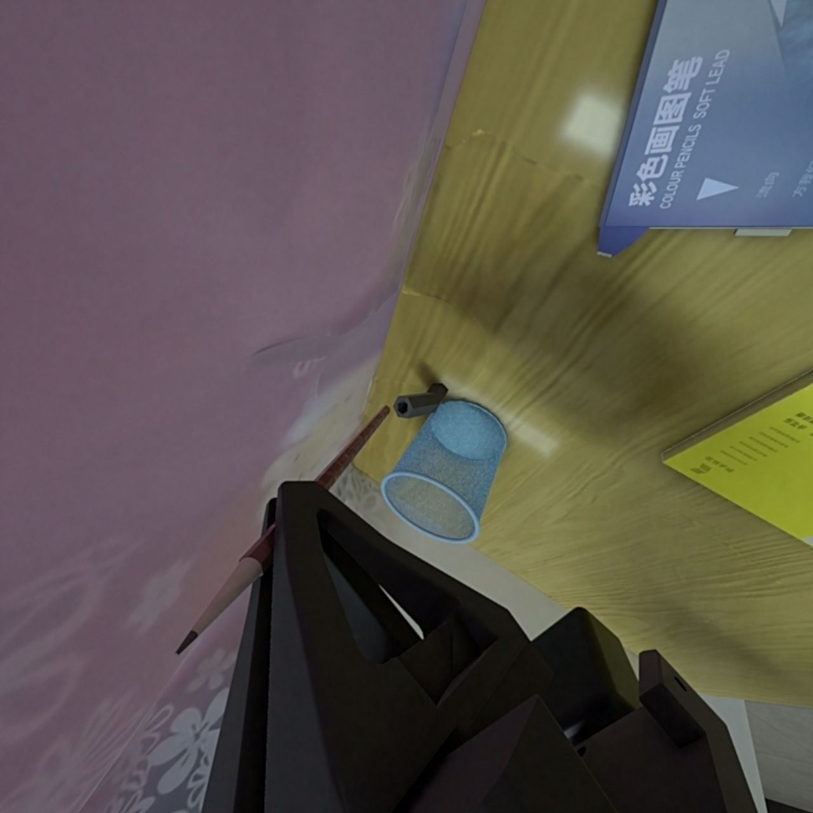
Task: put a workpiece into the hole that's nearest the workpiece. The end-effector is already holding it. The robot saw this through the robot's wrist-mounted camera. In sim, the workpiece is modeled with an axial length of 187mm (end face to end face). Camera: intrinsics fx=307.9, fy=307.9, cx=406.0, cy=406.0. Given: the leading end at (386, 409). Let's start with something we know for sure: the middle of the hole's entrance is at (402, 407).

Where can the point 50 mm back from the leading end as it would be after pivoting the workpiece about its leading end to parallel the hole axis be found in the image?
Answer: (335, 418)
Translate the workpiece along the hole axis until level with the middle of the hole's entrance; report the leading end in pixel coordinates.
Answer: (404, 406)
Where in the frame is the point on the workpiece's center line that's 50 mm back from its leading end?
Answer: (369, 429)
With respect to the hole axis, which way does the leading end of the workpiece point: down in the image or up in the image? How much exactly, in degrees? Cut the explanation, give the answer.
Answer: up, 12 deg
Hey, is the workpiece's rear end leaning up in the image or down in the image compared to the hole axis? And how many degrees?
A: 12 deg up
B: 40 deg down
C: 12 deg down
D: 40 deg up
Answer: C
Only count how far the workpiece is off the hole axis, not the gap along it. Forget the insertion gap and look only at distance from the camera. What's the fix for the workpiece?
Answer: Move it away from the camera.
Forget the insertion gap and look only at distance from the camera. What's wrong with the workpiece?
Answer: Too close to the camera.
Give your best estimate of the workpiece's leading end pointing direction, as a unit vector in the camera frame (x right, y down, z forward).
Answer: [0.15, -0.24, 0.96]
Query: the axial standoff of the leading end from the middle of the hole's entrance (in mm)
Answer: 24 mm
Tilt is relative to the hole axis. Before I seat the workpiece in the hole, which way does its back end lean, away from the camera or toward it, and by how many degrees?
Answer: Toward the camera, by 26 degrees.
